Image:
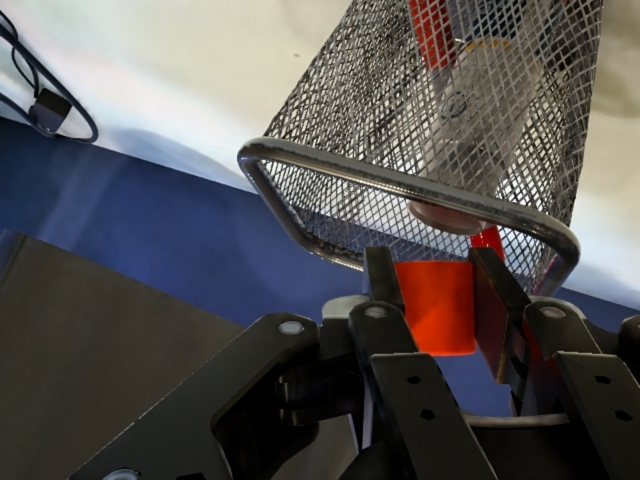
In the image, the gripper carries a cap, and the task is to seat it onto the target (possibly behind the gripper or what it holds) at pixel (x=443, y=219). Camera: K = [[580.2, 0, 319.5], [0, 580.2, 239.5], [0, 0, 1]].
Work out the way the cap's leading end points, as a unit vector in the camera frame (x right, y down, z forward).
[0.00, -0.99, 0.13]

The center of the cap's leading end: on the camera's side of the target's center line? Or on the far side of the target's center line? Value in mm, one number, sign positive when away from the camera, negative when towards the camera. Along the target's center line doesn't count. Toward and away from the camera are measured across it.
-0.3

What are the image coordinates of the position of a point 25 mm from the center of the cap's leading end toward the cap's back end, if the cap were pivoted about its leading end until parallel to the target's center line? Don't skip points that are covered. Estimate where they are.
(397, 345)

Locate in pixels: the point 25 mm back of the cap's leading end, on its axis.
(428, 351)

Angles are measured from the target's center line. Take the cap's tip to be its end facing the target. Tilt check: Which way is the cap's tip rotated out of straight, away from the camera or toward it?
The tip is rotated 10° toward the camera.

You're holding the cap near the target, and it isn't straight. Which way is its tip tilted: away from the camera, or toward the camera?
toward

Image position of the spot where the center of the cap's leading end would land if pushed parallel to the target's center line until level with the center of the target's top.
(443, 218)

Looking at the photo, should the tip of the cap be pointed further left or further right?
It should be pointed further right.

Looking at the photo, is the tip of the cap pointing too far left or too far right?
It's pointing too far left.

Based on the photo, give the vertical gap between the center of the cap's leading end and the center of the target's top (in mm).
15.2 mm

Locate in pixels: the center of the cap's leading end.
(426, 264)
